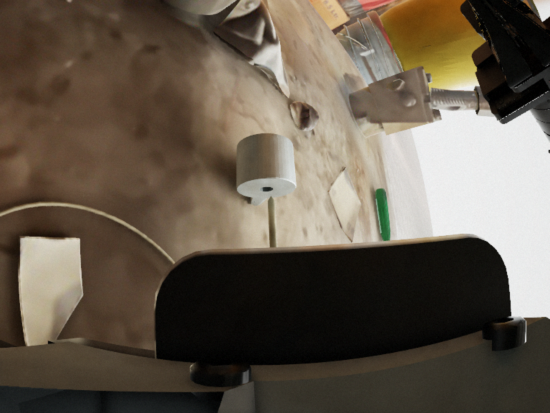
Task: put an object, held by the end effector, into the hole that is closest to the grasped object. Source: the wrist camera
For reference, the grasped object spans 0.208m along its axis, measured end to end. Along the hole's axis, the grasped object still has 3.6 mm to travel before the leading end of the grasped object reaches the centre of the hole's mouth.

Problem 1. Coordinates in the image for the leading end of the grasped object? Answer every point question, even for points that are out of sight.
[271, 195]
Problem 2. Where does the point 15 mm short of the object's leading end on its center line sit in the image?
[272, 223]
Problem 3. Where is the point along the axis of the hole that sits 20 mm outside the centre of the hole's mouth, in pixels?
[267, 226]
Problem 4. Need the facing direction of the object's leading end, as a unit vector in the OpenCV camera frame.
[-0.05, -0.96, 0.29]
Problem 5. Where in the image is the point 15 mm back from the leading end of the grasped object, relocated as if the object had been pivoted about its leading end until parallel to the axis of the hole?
[272, 223]
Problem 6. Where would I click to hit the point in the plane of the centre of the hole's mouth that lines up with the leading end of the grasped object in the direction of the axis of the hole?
[270, 189]
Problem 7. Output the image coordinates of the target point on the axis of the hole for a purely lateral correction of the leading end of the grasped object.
[266, 195]
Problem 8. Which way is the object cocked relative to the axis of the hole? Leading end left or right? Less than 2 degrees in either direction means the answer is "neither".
neither
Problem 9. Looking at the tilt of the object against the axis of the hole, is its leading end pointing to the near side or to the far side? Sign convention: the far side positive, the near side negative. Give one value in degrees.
1.1
